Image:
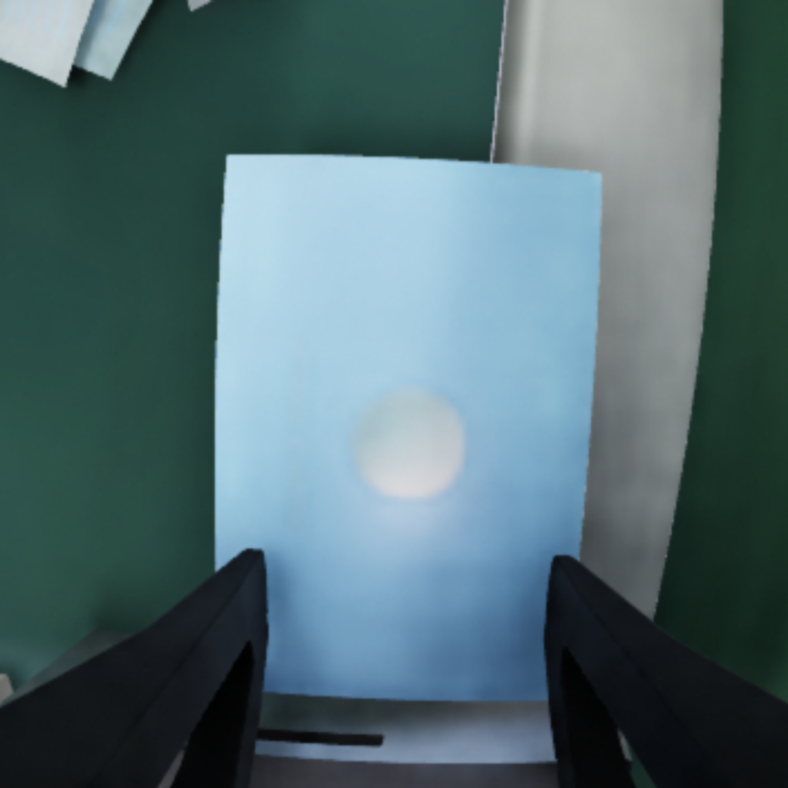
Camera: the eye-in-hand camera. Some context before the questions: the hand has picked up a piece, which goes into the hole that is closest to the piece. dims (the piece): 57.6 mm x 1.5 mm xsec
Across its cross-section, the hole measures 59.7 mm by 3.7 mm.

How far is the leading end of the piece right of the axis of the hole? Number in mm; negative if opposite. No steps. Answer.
31
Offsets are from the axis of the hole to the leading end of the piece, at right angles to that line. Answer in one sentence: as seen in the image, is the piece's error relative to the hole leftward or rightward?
Its error is rightward.
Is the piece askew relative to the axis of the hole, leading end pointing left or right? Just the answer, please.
Left
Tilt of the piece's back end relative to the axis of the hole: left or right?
Right
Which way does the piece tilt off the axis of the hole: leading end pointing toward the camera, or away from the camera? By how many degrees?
Away, 1°
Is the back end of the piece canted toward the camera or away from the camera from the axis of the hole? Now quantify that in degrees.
Toward, 1°
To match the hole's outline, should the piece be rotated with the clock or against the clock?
with
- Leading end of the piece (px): (391, 698)
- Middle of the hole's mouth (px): (206, 729)
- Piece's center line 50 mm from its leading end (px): (404, 397)
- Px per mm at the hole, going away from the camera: 2.9
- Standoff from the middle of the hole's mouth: 4 mm
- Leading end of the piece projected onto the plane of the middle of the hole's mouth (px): (392, 718)
